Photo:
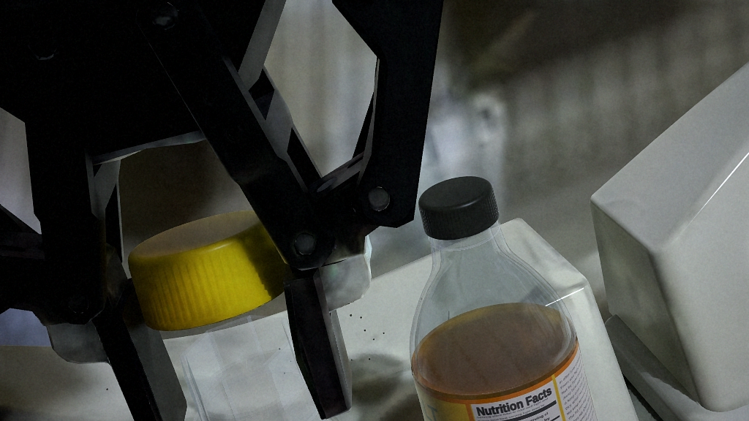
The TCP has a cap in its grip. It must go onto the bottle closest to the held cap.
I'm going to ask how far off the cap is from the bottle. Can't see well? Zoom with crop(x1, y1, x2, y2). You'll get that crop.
crop(130, 160, 380, 410)
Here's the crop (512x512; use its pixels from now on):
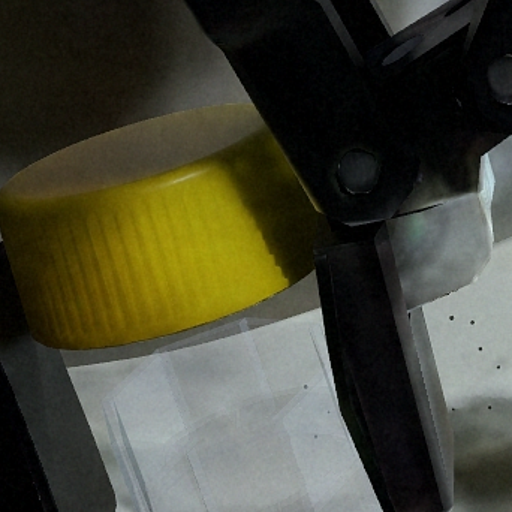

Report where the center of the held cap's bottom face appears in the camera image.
[181, 288]

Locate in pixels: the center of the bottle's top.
[217, 381]

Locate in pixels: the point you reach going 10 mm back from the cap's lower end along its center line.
[156, 206]

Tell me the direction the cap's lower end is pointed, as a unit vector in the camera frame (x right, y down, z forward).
[0.25, 0.94, 0.22]

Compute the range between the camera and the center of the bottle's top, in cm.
29.5 cm

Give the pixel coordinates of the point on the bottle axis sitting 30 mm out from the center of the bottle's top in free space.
[138, 157]

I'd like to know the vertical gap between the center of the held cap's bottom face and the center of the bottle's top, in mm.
14.6

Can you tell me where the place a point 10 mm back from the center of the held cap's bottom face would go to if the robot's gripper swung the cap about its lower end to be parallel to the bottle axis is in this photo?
[154, 212]

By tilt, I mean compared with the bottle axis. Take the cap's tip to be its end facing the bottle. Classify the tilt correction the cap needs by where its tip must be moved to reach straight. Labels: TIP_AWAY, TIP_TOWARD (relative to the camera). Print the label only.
TIP_AWAY

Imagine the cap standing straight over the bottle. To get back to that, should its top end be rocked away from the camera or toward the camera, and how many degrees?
Toward the camera, 10 degrees.

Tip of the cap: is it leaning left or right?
Left.

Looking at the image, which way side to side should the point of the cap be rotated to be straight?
Right

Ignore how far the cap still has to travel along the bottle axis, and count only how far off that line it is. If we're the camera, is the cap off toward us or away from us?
toward us

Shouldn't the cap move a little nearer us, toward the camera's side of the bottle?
No
